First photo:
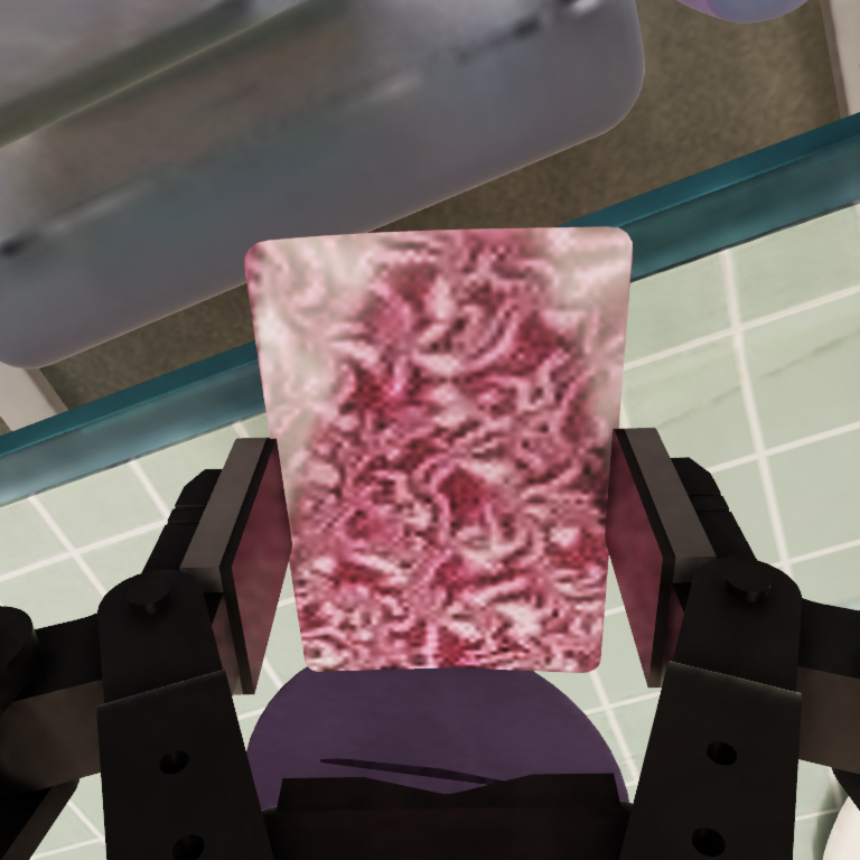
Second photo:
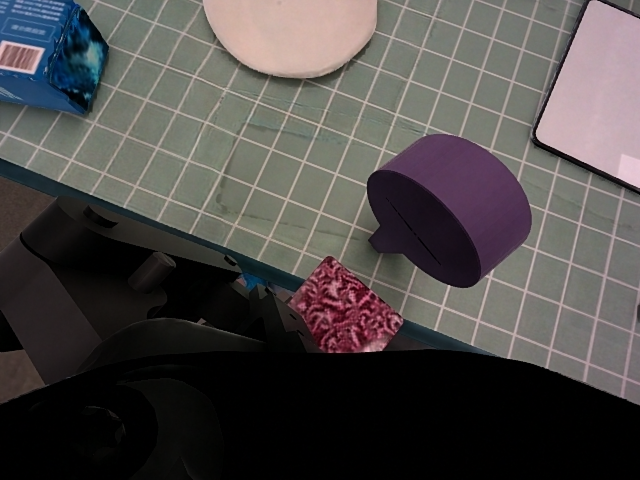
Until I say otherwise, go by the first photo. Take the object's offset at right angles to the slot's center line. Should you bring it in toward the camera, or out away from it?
Out away from it
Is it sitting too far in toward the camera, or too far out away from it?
Too far in toward the camera
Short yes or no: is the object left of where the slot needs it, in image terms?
Yes
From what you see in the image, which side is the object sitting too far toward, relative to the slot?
The left
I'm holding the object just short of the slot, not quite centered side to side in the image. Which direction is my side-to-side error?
Leftward.
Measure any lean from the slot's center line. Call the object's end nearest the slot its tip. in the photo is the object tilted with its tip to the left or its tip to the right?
right
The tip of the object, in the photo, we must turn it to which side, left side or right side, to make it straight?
left
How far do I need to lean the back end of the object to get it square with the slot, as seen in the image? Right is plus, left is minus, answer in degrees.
11°
